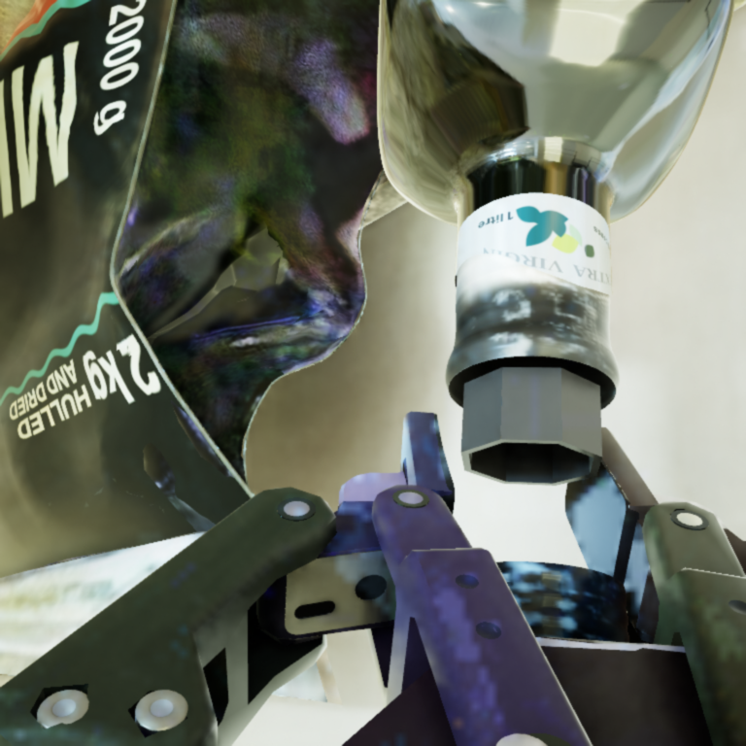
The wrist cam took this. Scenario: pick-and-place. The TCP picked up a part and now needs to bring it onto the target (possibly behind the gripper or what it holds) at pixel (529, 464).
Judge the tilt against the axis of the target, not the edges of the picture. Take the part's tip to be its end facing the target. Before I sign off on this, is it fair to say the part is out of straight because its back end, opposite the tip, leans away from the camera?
No

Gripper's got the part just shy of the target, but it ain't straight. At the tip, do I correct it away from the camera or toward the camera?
Toward

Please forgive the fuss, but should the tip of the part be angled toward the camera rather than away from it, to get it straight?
Yes

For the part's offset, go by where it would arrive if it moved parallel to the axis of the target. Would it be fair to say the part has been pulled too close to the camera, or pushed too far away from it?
pushed

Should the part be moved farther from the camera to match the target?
No
